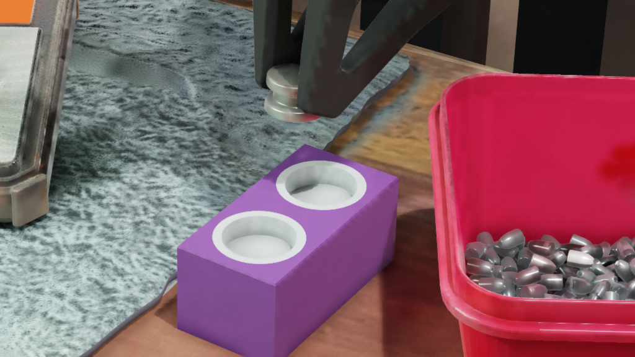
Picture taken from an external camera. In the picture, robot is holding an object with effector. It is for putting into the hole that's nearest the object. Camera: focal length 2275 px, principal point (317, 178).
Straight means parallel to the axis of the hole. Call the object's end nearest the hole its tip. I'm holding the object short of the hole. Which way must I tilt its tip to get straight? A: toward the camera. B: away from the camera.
B
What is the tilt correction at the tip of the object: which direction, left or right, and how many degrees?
Right, 3°
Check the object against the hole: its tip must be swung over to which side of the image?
Right
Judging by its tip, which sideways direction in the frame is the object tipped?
Left
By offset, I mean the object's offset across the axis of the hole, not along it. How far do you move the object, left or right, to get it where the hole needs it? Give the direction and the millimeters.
8.4 mm right
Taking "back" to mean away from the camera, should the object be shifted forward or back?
forward
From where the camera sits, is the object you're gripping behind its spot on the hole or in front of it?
Behind
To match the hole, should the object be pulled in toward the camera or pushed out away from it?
Pulled in
